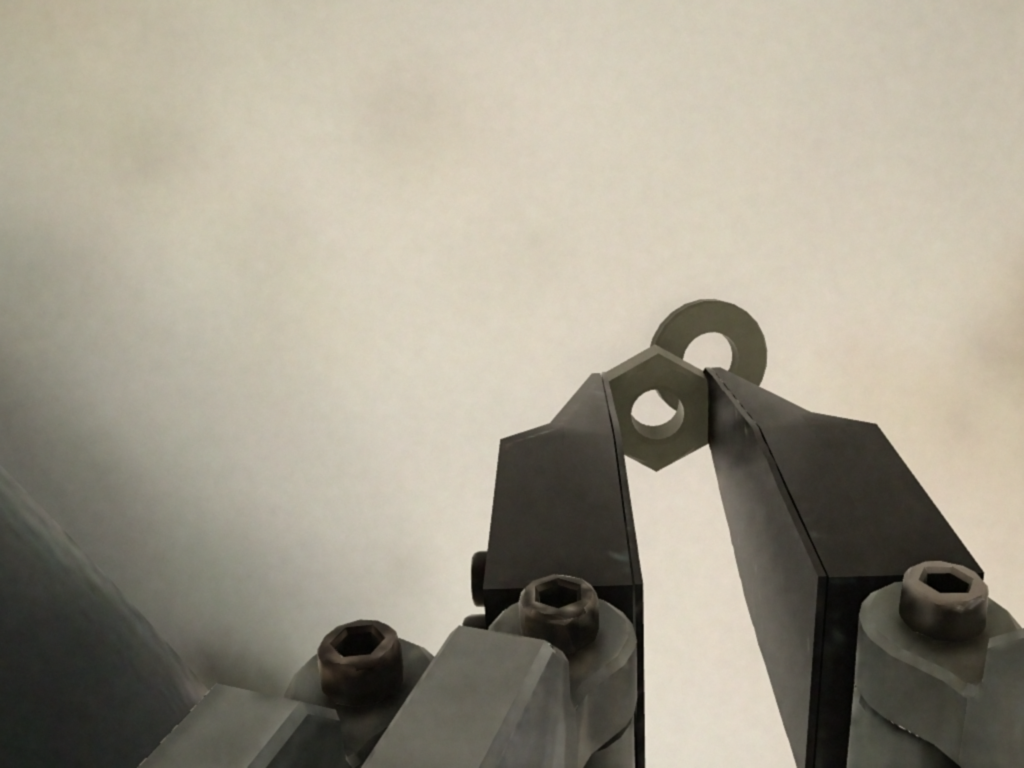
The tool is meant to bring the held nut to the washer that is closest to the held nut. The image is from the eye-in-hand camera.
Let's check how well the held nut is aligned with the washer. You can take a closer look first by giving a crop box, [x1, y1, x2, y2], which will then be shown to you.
[440, 230, 910, 700]
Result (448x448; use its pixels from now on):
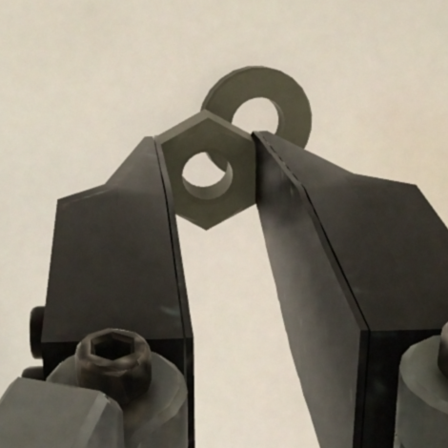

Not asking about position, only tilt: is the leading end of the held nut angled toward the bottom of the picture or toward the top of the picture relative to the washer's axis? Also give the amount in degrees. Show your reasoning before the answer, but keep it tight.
Leading end at (203, 162)
10 mm back along its center line: (210, 185)
If it were straight, that would be at (225, 179)
The difference has a component of 5.1 px toward the bottom of the picture
At about 7.37 px/mm, that's 5.1 / 7.37 = 0.7 mm
Its back end leans asin(0.7 / 10) = 4° that way, so its leading end points toward the top of the picture
=> 4° up

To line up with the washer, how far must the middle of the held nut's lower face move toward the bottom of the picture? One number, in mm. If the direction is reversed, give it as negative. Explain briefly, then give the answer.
Leading end at (203, 162), washer at (258, 125)
Gap along the axis ≈ 7.6 mm
Pushed straight on, it lands at (188, 151)
Its miss has a component of 24.2 px toward the bottom of the picture
Scale that way ≈ 6.53 px/mm
Offset = 24.2 / 6.53 = 3.7 mm
=> -3.7

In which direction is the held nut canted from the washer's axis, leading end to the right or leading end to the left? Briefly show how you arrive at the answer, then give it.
Leading end at (203, 162)
10 mm back along its center line: (210, 185)
If it were straight, that would be at (225, 179)
The difference has a component of 14.8 px to the left
At about 7.32 px/mm, that's 14.8 / 7.32 = 2.0 mm
Its back end leans asin(2.0 / 10) = 12° that way, so its leading end points to the right
=> Right

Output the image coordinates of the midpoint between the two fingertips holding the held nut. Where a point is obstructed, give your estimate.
(203, 149)

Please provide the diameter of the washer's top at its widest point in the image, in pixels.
116

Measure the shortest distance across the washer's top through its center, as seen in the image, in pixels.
107

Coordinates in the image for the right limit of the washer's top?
(313, 123)

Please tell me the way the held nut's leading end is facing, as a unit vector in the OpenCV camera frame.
[0.04, -0.28, 0.96]
